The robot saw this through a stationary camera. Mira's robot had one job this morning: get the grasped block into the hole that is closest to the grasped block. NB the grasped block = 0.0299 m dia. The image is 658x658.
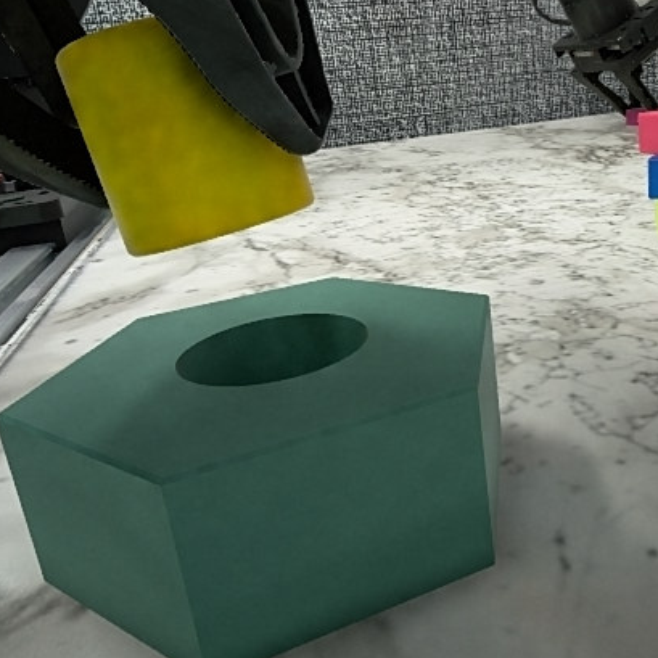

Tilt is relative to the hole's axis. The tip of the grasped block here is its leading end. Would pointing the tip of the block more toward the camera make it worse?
Yes
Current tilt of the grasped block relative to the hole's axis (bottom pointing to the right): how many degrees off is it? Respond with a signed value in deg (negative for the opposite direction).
8.1
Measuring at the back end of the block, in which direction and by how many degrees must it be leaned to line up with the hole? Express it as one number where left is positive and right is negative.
-8.1°
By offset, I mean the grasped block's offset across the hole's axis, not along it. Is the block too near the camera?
No
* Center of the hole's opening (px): (274, 345)
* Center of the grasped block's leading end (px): (226, 229)
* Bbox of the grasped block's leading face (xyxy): [129, 203, 316, 259]
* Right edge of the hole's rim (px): (366, 327)
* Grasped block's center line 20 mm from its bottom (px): (183, 107)
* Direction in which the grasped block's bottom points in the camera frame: [0.26, 0.94, 0.21]
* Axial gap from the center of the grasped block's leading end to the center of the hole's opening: 20 mm
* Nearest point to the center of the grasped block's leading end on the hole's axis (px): (253, 228)
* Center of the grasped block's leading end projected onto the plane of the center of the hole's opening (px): (248, 345)
